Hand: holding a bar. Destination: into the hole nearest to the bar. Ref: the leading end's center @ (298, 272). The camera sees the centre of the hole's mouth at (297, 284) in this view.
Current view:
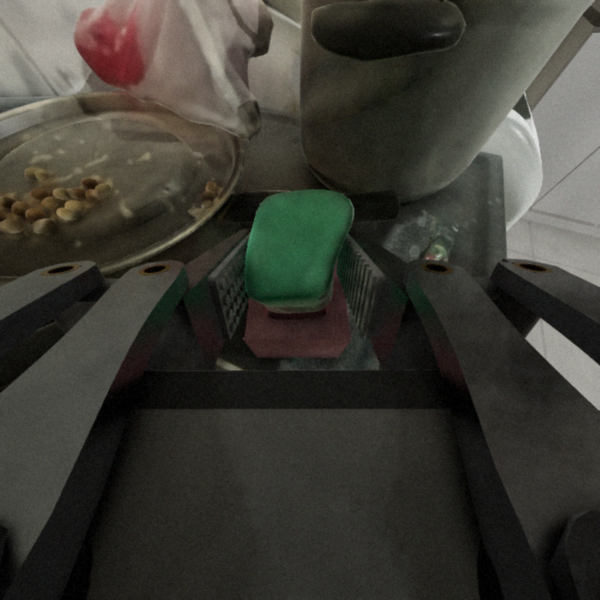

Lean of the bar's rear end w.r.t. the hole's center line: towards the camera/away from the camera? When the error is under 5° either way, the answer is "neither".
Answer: Towards
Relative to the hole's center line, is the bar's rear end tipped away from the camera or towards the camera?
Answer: Towards
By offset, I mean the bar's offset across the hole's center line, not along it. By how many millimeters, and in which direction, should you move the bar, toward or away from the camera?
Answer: 4.2 mm away from the camera
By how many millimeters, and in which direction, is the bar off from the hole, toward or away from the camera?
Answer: 4.2 mm toward the camera
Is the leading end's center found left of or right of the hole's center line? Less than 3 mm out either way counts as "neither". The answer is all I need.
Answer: neither
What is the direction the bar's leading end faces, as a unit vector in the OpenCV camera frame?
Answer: [0.00, 0.09, 1.00]
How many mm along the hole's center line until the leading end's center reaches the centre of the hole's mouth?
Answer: 18.6 mm
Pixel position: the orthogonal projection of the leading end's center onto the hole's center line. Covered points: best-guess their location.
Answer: (297, 266)
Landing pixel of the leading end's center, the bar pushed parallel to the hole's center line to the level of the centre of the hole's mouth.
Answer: (298, 289)
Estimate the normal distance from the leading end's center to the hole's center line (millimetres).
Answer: 4.2
